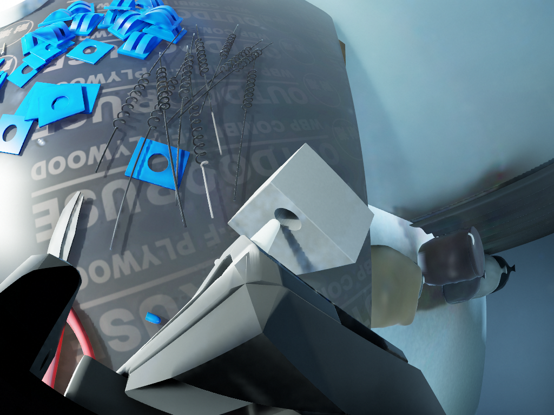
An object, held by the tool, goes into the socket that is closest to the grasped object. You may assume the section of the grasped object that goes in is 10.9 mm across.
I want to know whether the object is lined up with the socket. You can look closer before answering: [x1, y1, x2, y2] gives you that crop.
[230, 170, 330, 270]
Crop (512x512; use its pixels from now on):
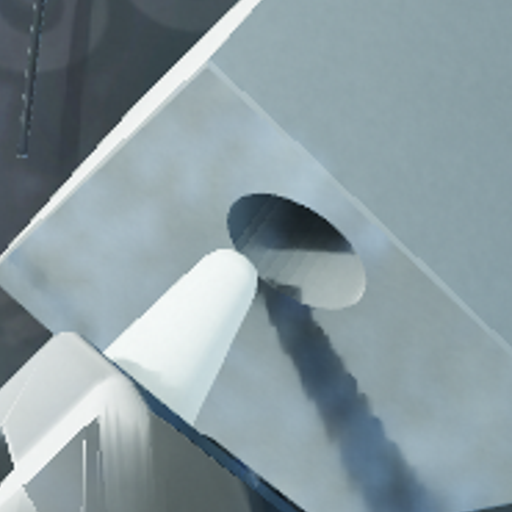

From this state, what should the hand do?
Move the object 4 mm to the right and 4 mm nearer to the camera. Then push it straight in.

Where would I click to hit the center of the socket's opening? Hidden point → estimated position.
[295, 253]

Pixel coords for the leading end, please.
[239, 262]

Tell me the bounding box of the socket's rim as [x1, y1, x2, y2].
[227, 193, 365, 308]

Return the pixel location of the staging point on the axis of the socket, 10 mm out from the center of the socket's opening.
[245, 322]

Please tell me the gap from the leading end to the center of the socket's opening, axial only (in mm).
3

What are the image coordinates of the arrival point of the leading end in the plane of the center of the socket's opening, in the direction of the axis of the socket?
[251, 245]

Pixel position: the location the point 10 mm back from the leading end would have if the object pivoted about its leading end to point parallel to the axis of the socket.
[188, 330]

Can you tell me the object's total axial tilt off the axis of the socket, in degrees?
1
